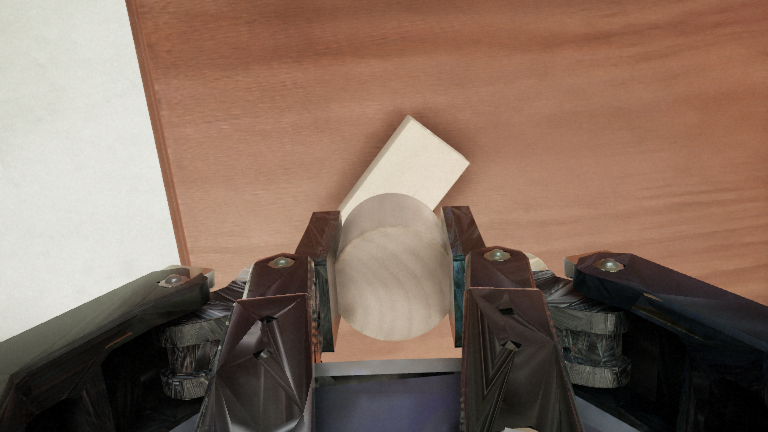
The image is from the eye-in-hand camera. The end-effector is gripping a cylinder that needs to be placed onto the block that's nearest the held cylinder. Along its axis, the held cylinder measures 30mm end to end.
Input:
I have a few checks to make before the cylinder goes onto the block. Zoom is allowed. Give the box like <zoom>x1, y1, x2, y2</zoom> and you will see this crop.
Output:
<zoom>180, 0, 540, 360</zoom>
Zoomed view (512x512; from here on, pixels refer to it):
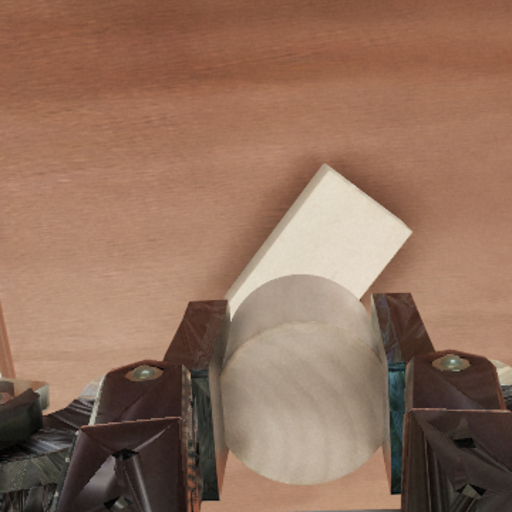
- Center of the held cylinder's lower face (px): [301, 344]
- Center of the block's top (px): [304, 289]
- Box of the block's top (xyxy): [197, 168, 414, 399]
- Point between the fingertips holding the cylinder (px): [302, 346]
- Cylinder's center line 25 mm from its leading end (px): [301, 395]
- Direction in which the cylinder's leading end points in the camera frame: [0.01, -0.29, 0.96]
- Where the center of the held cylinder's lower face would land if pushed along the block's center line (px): [282, 261]
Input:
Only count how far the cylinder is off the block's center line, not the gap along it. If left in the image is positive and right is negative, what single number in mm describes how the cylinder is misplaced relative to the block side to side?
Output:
+4 mm
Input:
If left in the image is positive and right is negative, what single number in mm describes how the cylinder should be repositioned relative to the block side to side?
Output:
-4 mm
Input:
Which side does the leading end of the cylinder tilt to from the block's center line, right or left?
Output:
Right
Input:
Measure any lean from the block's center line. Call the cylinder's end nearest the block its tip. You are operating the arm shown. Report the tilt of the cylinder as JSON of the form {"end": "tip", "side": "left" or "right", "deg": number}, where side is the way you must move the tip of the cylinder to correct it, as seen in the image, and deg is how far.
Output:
{"end": "tip", "side": "left", "deg": 4}
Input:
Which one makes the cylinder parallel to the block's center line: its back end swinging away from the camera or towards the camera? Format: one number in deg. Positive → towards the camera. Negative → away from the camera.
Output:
-1
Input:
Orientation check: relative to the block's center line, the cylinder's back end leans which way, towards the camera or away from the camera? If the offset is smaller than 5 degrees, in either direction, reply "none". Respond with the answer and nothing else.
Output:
none
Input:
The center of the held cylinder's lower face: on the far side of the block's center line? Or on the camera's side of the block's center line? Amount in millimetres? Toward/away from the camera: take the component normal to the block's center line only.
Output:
Camera's side, 9 mm
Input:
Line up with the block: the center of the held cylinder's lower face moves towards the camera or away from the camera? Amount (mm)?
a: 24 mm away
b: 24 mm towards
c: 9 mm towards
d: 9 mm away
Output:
d
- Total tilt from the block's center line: 4 degrees
